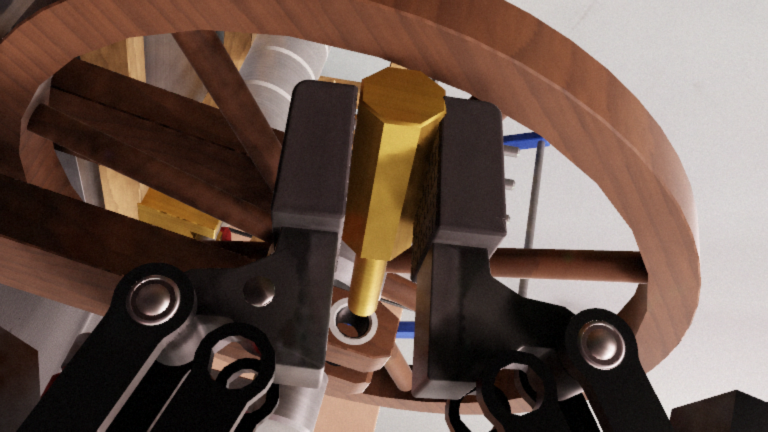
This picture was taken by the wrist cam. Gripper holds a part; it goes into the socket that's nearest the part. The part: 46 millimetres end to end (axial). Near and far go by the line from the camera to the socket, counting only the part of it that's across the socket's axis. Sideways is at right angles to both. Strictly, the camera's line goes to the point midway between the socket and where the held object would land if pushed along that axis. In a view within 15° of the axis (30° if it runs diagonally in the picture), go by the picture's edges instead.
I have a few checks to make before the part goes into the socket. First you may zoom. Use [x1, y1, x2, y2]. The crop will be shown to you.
[270, 160, 460, 350]
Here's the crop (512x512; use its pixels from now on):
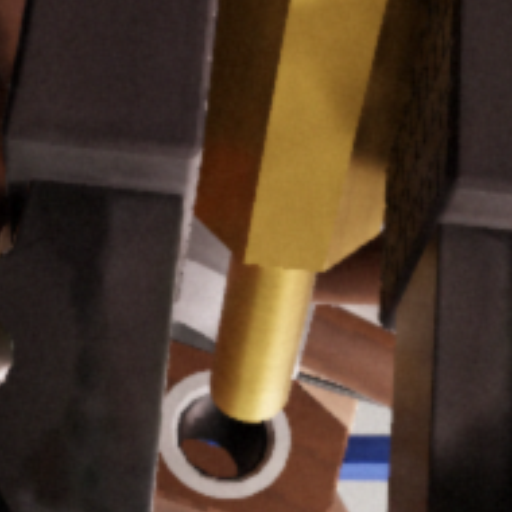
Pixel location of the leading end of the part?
[247, 394]
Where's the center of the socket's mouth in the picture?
[223, 434]
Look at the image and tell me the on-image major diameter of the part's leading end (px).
80 px
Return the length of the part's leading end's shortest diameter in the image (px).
68 px
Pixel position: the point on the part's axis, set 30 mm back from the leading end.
[311, 72]
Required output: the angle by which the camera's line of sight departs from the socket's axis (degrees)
26°
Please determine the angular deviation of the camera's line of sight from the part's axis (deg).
33°
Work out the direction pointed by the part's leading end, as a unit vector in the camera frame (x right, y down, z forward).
[-0.13, 0.64, 0.76]
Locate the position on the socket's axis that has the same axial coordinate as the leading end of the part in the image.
[245, 388]
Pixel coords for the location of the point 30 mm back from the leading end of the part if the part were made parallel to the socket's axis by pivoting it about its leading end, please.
[372, 140]
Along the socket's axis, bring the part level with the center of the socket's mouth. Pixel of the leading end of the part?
[225, 439]
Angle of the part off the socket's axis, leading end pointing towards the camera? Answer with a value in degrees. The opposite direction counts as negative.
5
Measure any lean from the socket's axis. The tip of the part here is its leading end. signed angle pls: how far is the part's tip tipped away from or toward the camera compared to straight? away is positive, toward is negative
-5°
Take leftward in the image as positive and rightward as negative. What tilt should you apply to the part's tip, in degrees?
8°
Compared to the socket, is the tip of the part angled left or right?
Right.
